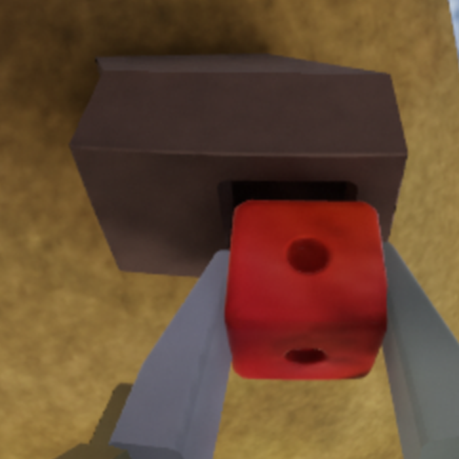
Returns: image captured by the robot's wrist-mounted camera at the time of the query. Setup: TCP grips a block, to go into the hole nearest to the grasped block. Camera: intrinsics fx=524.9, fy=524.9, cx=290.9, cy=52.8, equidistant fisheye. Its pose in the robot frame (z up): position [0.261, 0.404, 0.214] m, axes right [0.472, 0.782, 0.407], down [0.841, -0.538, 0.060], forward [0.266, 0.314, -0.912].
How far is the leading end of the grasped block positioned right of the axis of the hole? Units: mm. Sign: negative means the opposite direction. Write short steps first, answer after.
Leading end at (303, 238), hole at (287, 224)
Gap along the axis ≈ 4.7 mm
Pushed straight in, it lands at (303, 223)
Its miss has a component of 15.8 px right
Scale that way ≈ 3.81 px/mm
Offset = 15.8 / 3.81 = 4.1 mm
Answer: 4.1

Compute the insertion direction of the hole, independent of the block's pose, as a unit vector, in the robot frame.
[-0.25, 0.57, -0.78]

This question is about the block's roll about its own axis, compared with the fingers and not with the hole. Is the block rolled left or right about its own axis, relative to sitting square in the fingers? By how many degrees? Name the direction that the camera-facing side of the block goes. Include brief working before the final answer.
Across its leading end, its midline runs from (239, 236) to (366, 238)
Square in the fingers, that would run from (239, 240) to (367, 234)
So it's rolled about 5° right
Answer: Right, 5 degrees

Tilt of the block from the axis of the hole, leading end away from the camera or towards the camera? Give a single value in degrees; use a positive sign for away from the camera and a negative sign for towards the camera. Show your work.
Leading end at (303, 238)
30 mm back along its center line: (305, 342)
If it were straight, that would be at (303, 343)
The difference has a component of 1.0 px towards the camera
At about 1.76 px/mm, that's 1.0 / 1.76 = 0.6 mm
Its rear end leans asin(0.6 / 30) = 1° that way, so its leading end points away from the camera
Answer: 1

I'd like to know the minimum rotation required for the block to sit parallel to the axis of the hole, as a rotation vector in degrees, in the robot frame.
[1, 1, 0]

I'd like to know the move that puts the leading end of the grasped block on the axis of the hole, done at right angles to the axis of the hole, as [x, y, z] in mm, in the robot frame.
[-1.8, -3.3, -1.8]

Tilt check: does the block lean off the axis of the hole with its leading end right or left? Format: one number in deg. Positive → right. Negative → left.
-1

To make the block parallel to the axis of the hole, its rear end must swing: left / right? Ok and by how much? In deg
Left, 1 degree
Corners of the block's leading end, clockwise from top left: (236, 195), (375, 196), (359, 272), (241, 271)
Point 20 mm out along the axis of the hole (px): (286, 289)
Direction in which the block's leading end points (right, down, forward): [0.00, -0.55, 0.84]
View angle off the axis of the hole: 53 degrees
